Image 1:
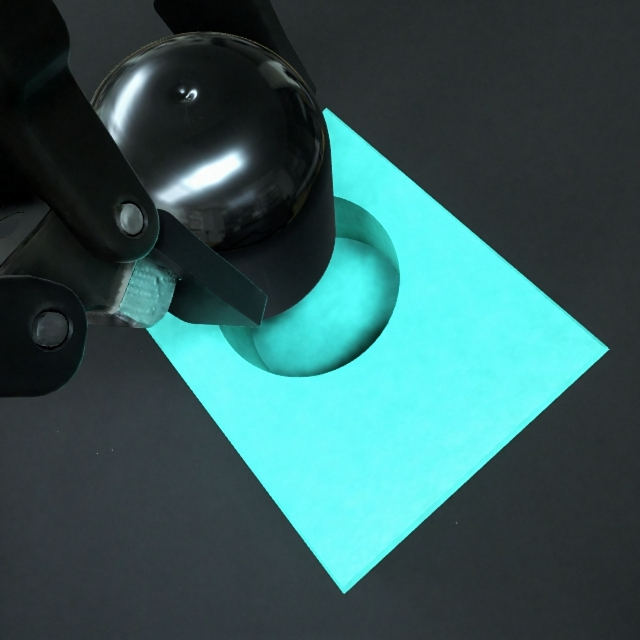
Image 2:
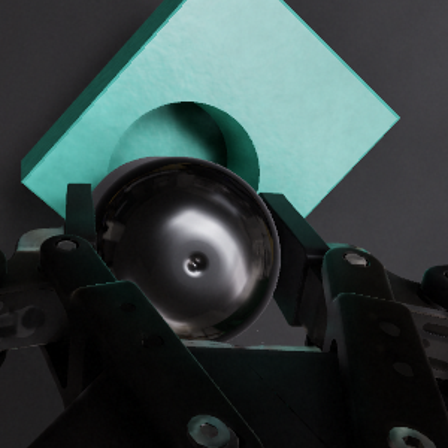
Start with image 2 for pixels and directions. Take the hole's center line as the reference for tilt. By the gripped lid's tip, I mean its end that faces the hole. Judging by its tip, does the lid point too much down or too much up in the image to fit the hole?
down
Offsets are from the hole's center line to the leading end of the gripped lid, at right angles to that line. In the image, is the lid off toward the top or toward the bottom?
Bottom
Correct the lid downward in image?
No
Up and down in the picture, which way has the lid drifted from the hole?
Down
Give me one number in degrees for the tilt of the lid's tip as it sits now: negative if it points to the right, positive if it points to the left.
-4°
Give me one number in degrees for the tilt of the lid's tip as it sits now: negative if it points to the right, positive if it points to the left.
-4°
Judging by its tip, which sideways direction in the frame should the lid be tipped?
Left
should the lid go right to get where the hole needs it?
yes
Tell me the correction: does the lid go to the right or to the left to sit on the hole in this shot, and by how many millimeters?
To the right, 10.2 millimeters
